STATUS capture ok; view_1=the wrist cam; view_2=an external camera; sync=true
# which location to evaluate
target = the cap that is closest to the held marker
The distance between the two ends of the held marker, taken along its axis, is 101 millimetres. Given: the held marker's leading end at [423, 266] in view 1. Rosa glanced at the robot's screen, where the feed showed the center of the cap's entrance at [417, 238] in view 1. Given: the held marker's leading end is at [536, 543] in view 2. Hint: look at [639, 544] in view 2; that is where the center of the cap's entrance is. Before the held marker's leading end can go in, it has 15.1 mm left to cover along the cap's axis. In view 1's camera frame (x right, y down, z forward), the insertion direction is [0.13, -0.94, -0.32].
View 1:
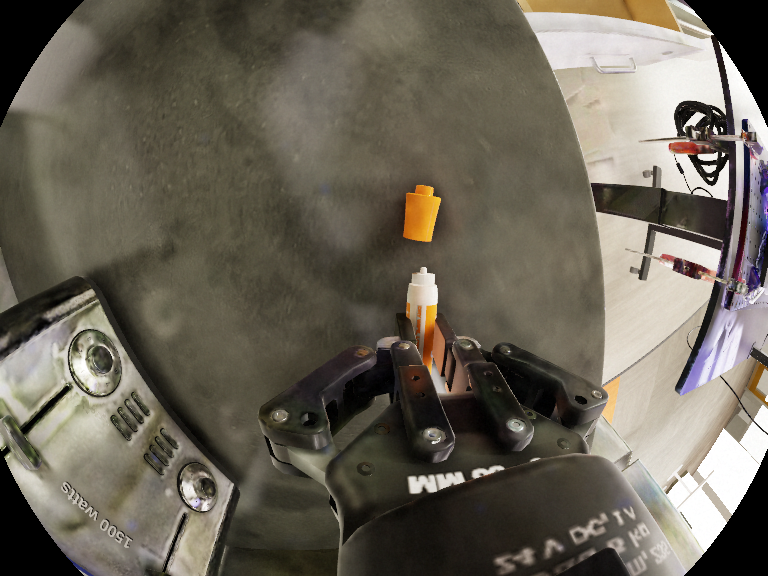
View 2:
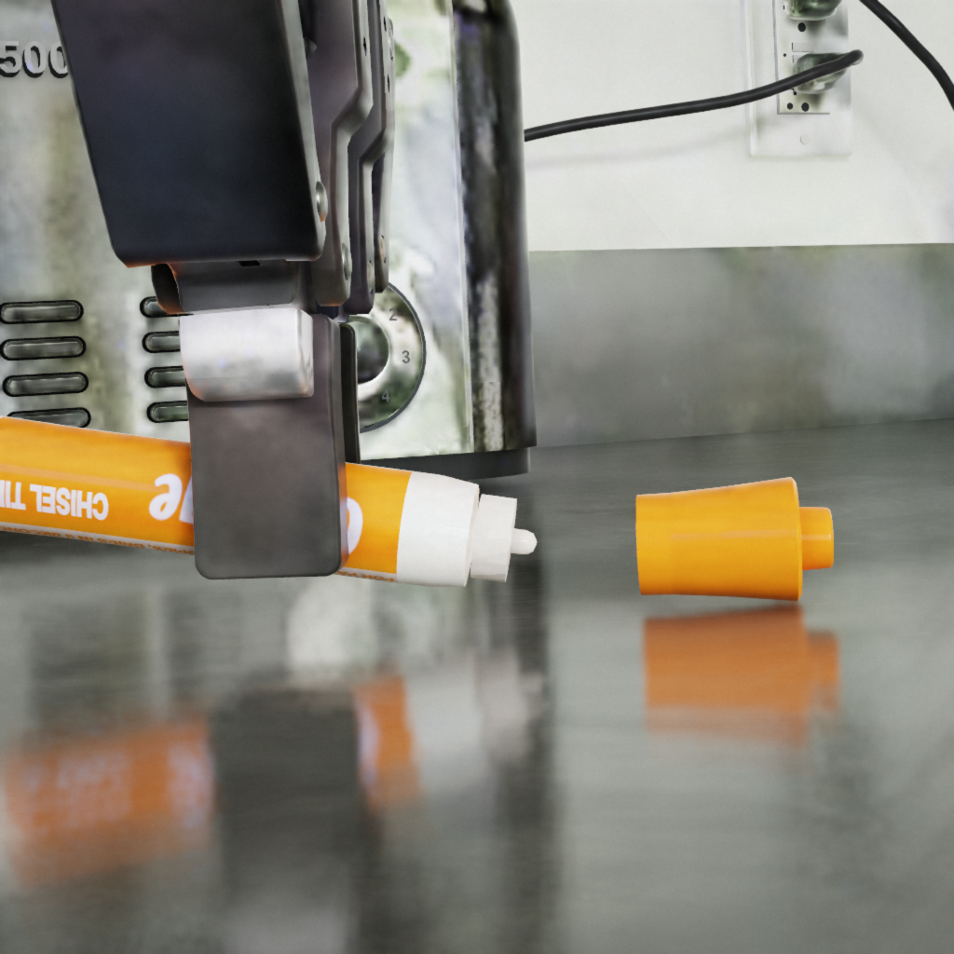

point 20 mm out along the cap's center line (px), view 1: [411, 273]
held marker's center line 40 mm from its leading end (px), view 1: [419, 336]
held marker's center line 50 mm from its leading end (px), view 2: [212, 501]
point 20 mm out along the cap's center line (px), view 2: [510, 549]
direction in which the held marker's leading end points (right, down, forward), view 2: [0.99, 0.13, -0.06]
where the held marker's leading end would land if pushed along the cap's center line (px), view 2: [636, 539]
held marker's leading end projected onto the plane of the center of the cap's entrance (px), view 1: [428, 240]
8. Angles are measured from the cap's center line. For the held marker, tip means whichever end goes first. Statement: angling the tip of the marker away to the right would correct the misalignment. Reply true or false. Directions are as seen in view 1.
true
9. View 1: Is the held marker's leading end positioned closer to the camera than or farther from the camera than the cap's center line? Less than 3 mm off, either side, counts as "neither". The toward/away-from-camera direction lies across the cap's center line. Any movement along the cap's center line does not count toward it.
neither
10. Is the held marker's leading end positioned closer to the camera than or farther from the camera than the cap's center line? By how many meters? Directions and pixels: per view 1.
closer, 0.0002 m
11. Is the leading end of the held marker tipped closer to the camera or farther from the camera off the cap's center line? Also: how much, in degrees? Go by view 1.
farther, 9 degrees
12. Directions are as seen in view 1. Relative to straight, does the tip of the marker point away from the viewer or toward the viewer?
away
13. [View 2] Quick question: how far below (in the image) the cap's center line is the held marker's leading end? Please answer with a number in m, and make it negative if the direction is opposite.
-0.0007
